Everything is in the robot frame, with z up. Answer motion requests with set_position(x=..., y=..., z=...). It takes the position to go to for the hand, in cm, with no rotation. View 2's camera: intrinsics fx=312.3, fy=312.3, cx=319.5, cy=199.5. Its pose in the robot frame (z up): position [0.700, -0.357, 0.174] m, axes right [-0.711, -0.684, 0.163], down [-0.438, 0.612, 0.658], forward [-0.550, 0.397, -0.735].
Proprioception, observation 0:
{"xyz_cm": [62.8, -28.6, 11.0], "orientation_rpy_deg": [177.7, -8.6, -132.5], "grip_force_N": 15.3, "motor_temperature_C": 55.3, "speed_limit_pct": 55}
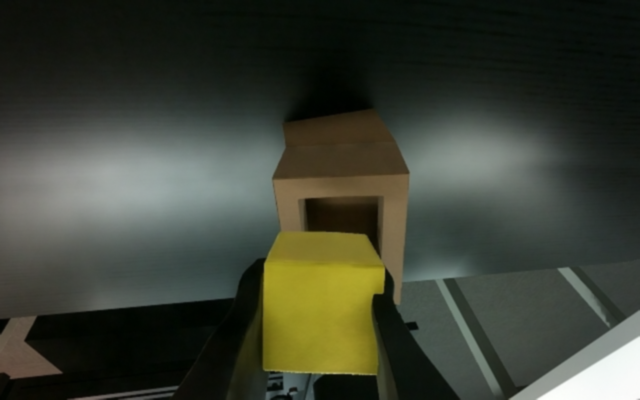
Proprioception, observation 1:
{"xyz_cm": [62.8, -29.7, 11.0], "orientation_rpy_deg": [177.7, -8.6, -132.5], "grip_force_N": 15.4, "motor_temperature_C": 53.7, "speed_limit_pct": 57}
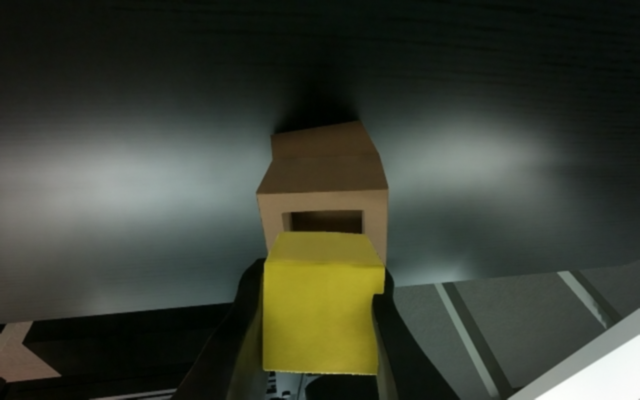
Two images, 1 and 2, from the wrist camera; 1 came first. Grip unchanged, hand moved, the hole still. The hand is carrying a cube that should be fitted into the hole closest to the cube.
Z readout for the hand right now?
11.0 cm
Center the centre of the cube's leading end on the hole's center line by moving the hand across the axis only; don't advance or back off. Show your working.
Now at [62.8, -29.7, 11.0]
Move by [-0.4, 0.5, 0.1]
x: 62.8 - 0.4 = 62.4
y: -29.7 + 0.5 = -29.2
z: 11.0 + 0.1 = 11.1
Answer: set_position(x=62.4, y=-29.2, z=11.1)
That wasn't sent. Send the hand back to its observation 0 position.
set_position(x=62.8, y=-28.6, z=11.0)
